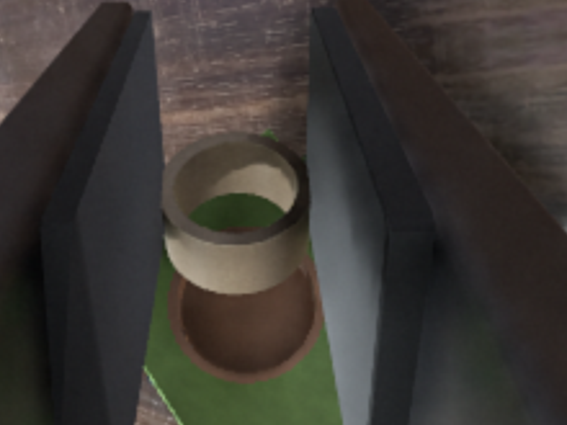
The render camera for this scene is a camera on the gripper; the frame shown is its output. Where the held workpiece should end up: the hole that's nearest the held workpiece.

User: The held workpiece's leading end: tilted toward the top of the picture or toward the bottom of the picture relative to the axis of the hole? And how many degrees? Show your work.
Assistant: Leading end at (237, 236)
10 mm back along its center line: (235, 189)
If it were straight, that would be at (235, 217)
The difference has a component of 30.6 px toward the top of the picture
At about 7.28 px/mm, that's 30.6 / 7.28 = 4.2 mm
Its back end leans asin(4.2 / 10) = 25° that way, so its leading end points toward the bottom of the picture
=> down, 25°
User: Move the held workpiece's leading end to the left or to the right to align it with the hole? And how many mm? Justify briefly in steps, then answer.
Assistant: Leading end at (237, 236), hole at (246, 302)
Gap along the axis ≈ 32.0 mm
Pushed straight in, it lands at (243, 276)
Its miss has a component of 2.6 px to the left
Scale that way ≈ 5.37 px/mm
Offset = 2.6 / 5.37 = 0.5 mm
=> right, 0.5 mm
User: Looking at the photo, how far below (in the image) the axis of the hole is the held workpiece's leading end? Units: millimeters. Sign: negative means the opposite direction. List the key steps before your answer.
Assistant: Leading end at (237, 236), hole at (246, 302)
Gap along the axis ≈ 32.0 mm
Pushed straight in, it lands at (243, 276)
Its miss has a component of 25.3 px toward the top of the picture
Scale that way ≈ 5.32 px/mm
Offset = 25.3 / 5.32 = 4.8 mm
=> -4.8
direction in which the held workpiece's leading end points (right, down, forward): [0.01, 0.64, 0.77]
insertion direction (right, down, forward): [0.01, 0.26, 0.97]
